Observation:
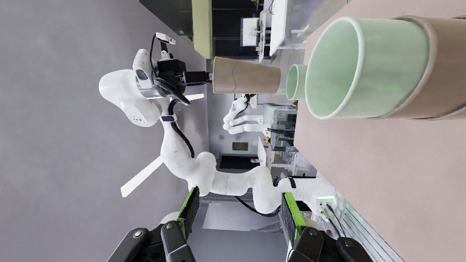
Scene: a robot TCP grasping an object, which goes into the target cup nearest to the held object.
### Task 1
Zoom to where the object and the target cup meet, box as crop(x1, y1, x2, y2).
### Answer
crop(170, 30, 320, 180)
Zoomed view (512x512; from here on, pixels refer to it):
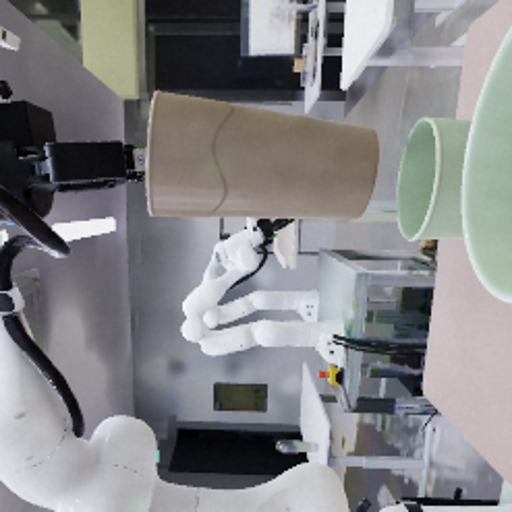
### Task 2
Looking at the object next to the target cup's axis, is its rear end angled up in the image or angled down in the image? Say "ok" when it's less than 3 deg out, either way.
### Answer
up
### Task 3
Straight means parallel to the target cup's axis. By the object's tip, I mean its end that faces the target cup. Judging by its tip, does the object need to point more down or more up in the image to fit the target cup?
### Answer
up
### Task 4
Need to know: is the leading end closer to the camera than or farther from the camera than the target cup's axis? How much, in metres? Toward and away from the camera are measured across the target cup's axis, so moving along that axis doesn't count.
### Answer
Hard to tell from this view: probably between 0.0080 m closer and 0.0120 m farther. A closer look or another angle would help.
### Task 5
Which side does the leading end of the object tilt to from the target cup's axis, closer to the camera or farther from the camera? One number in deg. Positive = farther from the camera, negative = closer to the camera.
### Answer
3
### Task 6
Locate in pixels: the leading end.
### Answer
[364, 174]
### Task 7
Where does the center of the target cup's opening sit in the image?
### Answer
[414, 181]
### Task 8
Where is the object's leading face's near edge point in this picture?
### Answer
[377, 175]
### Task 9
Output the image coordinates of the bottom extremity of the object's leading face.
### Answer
[357, 219]
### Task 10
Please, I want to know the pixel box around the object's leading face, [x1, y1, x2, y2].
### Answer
[351, 128, 380, 218]
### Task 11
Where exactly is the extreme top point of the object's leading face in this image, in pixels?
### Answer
[372, 128]
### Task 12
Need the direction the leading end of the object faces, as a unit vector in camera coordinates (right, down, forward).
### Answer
[1.00, 0.08, 0.03]
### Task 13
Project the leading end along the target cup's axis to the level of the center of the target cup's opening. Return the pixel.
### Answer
[414, 175]
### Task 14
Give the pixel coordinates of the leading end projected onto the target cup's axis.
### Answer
[365, 180]
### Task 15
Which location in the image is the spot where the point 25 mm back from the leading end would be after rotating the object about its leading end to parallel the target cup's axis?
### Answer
[331, 174]
